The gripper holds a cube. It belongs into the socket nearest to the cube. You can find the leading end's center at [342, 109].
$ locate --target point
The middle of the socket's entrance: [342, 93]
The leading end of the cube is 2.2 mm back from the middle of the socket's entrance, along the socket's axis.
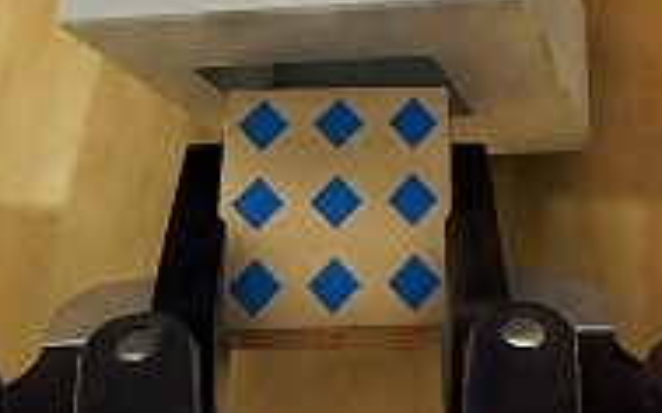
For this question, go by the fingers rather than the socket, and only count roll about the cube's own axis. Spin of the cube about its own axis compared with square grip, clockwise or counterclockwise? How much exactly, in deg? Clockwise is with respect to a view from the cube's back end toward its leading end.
0 degrees
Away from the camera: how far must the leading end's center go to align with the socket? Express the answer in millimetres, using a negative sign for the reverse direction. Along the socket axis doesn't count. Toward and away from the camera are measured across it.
-0.1
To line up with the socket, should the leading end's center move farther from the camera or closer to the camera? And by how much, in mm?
0.1 mm closer
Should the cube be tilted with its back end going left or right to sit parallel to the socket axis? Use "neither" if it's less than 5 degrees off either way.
neither
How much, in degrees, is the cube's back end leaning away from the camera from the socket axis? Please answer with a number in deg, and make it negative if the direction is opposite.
0
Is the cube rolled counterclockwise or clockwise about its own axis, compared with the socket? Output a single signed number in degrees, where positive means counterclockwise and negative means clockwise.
-14
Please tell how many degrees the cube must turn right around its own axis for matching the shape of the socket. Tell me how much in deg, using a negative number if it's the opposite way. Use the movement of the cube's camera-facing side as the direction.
-14
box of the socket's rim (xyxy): [189, 54, 475, 126]
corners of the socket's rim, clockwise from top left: [189, 68], [432, 54], [475, 116], [266, 126]
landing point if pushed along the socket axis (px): [343, 93]
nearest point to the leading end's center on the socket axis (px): [341, 109]
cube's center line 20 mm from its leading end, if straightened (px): [334, 256]
